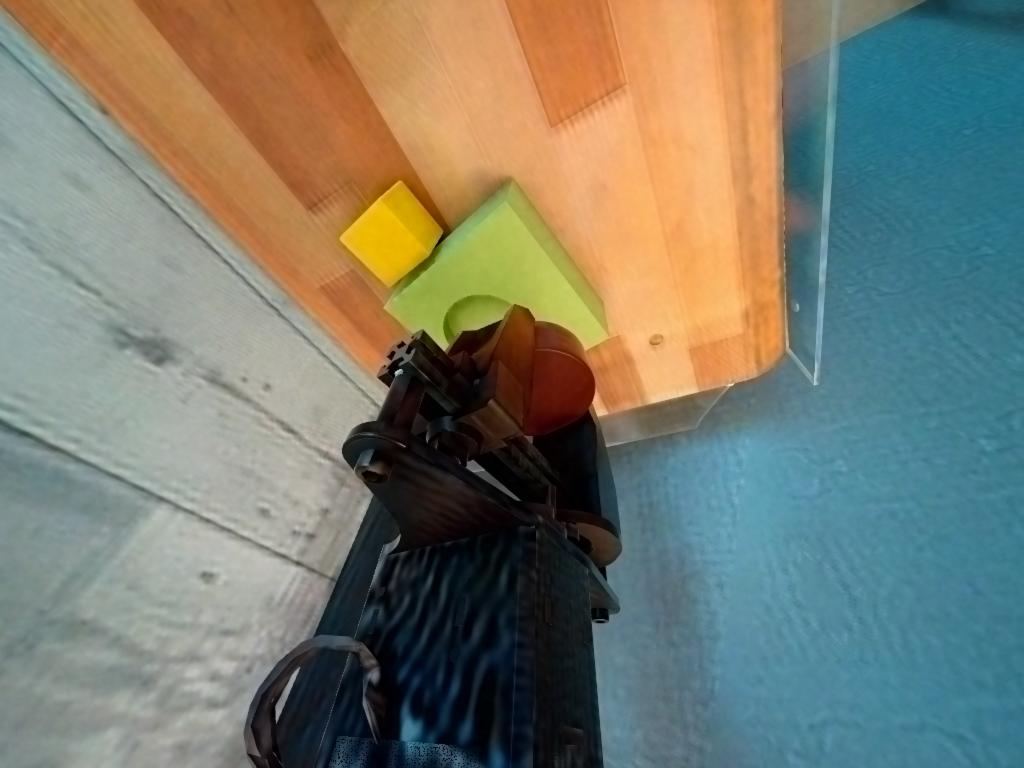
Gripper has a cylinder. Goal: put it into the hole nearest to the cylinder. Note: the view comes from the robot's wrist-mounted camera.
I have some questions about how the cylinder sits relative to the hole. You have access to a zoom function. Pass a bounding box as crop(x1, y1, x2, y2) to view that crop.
crop(330, 70, 700, 440)
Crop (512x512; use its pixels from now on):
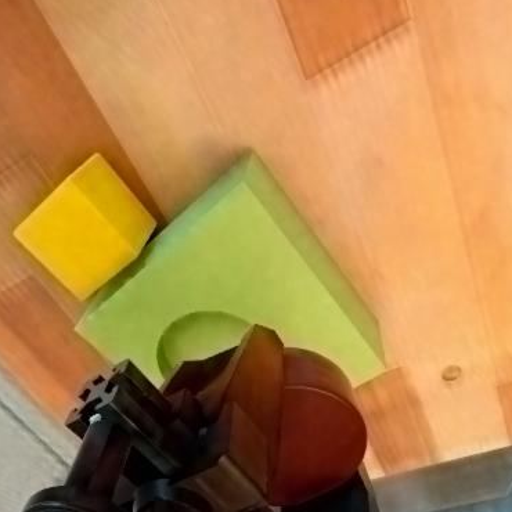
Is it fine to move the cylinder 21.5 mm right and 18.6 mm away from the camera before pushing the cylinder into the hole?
No. That move goes the wrong way. Tilt the cylinder's rear end 7 deg left and 4 deg away from the camera, pivoting on its leading end. Shift the cylinder 21.5 mm left and 18.6 mm away from the camera. Then slide it straight in.
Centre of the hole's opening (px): (215, 364)
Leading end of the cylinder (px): (278, 411)
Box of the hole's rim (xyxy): [156, 311, 274, 409]
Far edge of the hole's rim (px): (210, 408)
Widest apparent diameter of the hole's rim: 120 px
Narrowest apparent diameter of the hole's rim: 96 px
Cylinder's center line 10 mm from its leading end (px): (282, 435)
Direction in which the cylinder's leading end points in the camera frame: [-0.05, -0.65, 0.76]
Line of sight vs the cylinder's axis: 38 deg
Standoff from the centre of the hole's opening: 41.3 mm
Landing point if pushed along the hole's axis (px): (285, 329)
